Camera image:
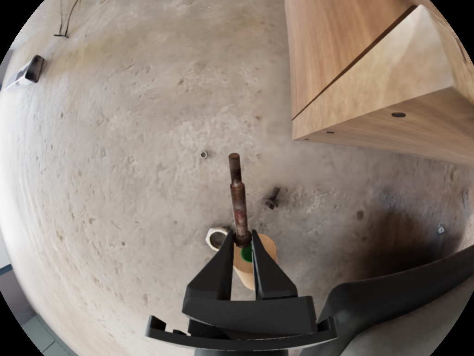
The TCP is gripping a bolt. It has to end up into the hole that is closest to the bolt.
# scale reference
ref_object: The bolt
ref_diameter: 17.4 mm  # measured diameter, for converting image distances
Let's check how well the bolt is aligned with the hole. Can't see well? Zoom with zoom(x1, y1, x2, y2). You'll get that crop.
zoom(210, 190, 310, 290)
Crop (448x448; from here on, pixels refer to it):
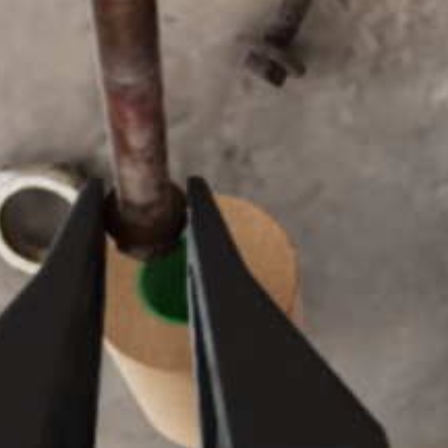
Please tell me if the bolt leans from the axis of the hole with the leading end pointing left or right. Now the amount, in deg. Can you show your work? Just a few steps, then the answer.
Leading end at (148, 236)
50 mm back along its center line: (130, 68)
If it were straight, that would be at (90, 74)
The difference has a component of 39.3 px right
At about 6.15 px/mm, that's 39.3 / 6.15 = 6.4 mm
Its back end leans asin(6.4 / 50) = 7° that way, so its leading end points left
Answer: left, 7°
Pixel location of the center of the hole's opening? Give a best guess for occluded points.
(190, 277)
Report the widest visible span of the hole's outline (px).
100 px
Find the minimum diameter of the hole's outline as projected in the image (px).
84 px
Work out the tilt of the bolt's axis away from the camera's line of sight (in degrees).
33°
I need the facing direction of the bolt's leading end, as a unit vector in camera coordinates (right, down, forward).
[0.08, 0.80, 0.59]
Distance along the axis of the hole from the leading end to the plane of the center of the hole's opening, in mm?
20.6 mm
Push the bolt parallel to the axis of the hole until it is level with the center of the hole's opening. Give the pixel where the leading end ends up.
(165, 283)
